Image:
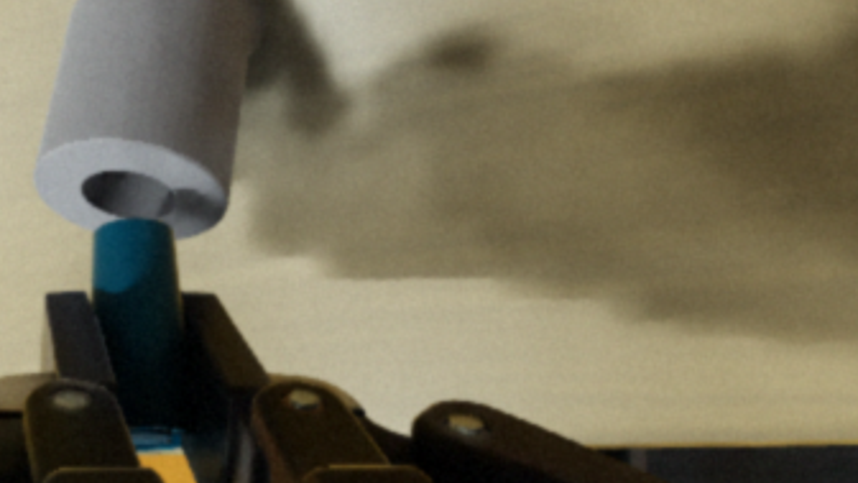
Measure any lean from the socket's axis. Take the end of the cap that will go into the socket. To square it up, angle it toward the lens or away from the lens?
Away from the lens
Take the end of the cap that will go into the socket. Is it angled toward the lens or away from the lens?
Toward the lens
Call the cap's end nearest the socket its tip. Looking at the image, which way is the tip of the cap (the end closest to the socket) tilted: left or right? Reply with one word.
left
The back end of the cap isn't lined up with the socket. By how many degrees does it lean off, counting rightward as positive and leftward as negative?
+11°
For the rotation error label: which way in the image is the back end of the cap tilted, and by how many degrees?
Right, 11°
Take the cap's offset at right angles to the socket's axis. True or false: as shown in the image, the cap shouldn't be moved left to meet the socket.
False
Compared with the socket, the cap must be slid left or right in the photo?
Left
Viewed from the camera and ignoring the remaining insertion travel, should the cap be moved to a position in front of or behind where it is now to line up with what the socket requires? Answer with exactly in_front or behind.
behind
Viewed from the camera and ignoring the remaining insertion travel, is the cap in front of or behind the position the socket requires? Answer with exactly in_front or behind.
in_front
